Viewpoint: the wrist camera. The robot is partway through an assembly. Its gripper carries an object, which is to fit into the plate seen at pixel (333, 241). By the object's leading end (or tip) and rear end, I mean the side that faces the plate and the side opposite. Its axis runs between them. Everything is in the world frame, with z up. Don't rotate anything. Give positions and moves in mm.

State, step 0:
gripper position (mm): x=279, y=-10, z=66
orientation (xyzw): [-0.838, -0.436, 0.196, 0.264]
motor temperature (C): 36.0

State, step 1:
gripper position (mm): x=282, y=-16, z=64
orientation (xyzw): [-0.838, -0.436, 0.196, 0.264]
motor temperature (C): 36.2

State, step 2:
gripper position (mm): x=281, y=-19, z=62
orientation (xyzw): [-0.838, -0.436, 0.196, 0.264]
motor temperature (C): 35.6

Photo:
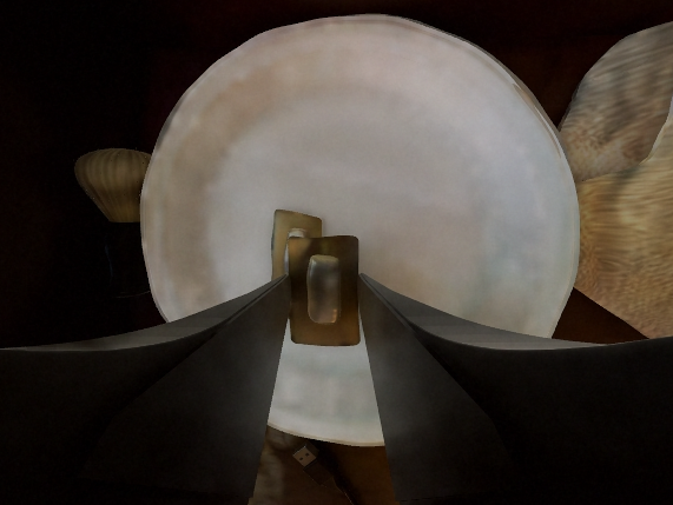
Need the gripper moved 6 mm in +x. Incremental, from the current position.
x=6, y=0, z=0

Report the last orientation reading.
[-0.838, -0.436, 0.196, 0.264]

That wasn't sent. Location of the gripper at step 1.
x=282, y=-16, z=64
